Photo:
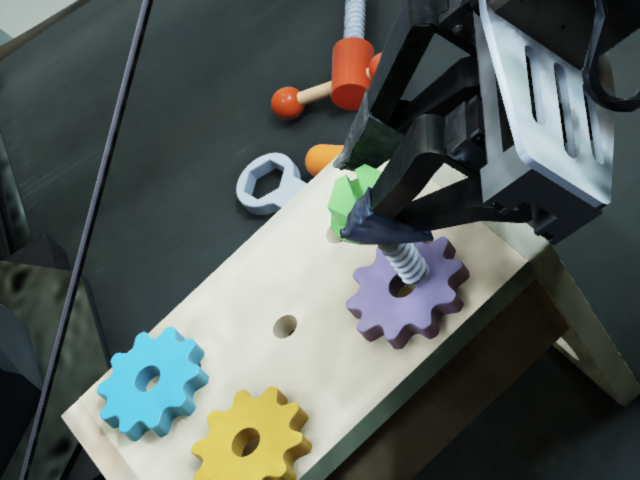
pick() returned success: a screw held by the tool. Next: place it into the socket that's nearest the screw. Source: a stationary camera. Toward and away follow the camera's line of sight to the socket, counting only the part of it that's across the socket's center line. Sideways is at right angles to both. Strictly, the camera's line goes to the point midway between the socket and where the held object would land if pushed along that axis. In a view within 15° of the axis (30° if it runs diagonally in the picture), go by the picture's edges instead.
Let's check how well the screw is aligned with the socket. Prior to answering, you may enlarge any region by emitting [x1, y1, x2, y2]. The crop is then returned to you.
[360, 220, 470, 330]
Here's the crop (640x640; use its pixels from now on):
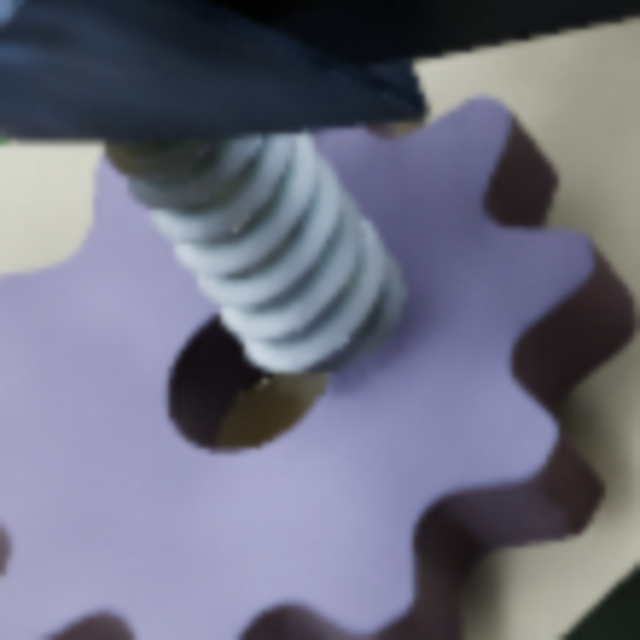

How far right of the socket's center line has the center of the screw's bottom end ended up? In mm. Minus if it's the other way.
7.6

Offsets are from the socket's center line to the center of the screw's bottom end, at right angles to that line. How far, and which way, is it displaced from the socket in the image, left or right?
7.6 mm right

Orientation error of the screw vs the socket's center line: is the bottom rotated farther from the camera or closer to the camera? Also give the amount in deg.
2 deg closer

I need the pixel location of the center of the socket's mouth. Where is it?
(249, 372)

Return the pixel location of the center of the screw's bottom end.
(337, 315)

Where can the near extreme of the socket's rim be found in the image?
(292, 426)

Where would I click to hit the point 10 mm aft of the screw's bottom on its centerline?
(281, 235)

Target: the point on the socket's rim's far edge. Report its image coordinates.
(206, 319)

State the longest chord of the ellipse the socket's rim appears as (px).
184

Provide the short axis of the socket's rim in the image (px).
136

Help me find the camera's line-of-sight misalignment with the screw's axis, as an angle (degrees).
44

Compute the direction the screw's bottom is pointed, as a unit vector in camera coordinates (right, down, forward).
[0.44, 0.58, 0.68]

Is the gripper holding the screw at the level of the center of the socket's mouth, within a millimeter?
yes

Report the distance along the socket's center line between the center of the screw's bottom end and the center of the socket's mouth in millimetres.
0.8 mm

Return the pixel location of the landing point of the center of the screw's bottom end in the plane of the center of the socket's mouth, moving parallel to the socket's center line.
(342, 320)

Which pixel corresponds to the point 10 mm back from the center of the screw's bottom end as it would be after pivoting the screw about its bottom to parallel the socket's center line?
(279, 241)
